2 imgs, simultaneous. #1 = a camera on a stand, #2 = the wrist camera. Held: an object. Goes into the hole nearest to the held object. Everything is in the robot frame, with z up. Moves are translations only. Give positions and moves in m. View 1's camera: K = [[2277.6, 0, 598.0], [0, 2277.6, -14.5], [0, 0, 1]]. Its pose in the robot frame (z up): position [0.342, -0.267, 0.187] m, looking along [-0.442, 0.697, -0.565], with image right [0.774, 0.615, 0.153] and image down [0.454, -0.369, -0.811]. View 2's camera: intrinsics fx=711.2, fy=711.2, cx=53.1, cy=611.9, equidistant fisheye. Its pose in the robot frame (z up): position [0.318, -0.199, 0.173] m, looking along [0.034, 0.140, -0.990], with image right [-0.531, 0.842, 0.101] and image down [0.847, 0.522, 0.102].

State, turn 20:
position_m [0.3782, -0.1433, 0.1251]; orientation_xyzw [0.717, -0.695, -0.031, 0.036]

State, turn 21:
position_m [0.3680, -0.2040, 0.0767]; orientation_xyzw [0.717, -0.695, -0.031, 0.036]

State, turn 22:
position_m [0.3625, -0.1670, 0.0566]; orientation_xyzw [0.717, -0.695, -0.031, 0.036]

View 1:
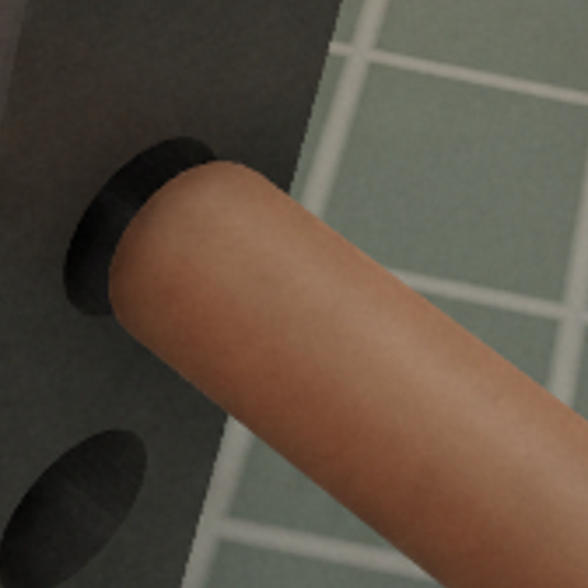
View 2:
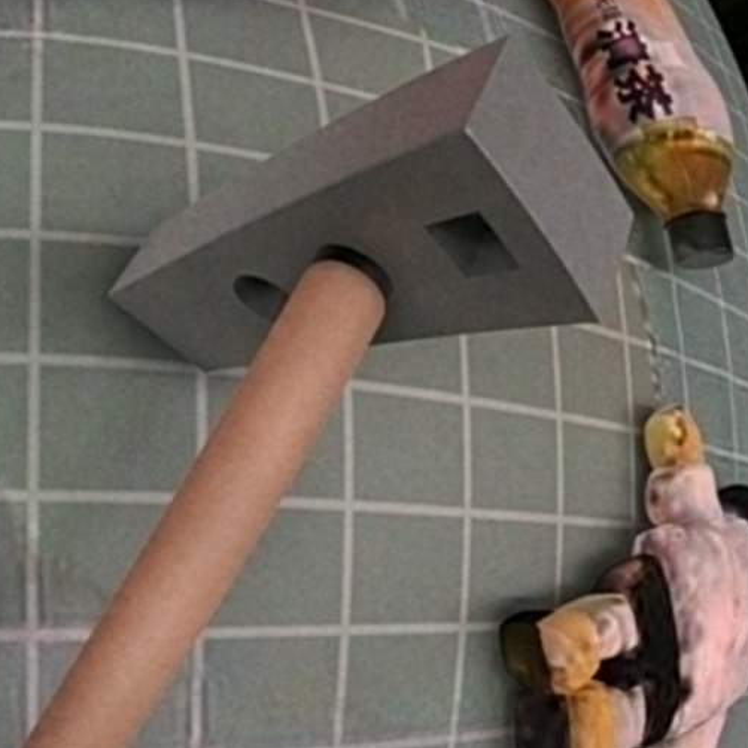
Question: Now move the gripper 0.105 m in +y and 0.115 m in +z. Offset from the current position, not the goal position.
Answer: [0.0000, 0.1050, 0.1150]
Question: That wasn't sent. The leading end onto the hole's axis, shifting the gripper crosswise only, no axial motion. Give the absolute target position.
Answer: [0.3625, -0.1668, 0.0550]
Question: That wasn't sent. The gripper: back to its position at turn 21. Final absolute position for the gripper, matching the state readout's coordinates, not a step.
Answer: [0.3680, -0.2040, 0.0767]
